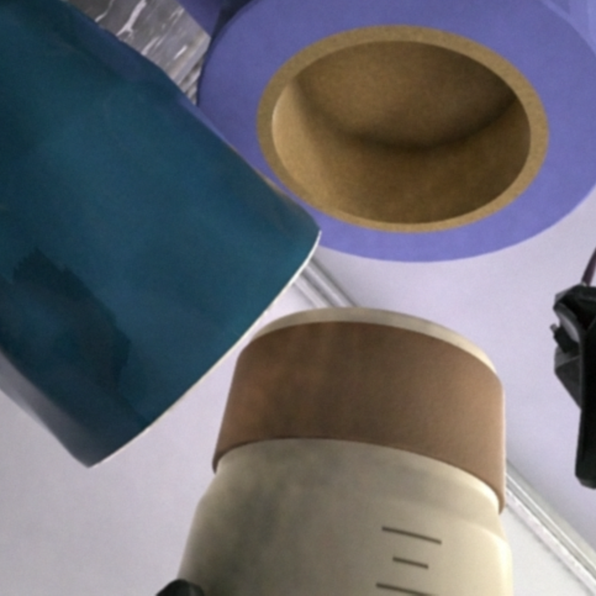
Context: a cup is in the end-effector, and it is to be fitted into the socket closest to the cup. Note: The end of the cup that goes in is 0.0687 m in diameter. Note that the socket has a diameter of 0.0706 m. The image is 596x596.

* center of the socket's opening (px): (397, 144)
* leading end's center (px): (369, 367)
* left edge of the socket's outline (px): (272, 132)
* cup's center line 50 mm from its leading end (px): (345, 568)
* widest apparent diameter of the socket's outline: 259 px
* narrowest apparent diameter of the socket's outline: 182 px
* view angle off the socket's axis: 46 degrees
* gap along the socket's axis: 58.5 mm
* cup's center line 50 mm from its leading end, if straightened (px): (345, 567)
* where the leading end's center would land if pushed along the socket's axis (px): (390, 194)
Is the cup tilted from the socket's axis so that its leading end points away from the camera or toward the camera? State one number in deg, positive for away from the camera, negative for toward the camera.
-1
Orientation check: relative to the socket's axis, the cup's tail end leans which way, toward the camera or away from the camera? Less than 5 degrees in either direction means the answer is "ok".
ok
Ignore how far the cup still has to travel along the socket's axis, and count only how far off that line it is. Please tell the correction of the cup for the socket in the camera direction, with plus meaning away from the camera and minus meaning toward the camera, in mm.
-21.4 mm
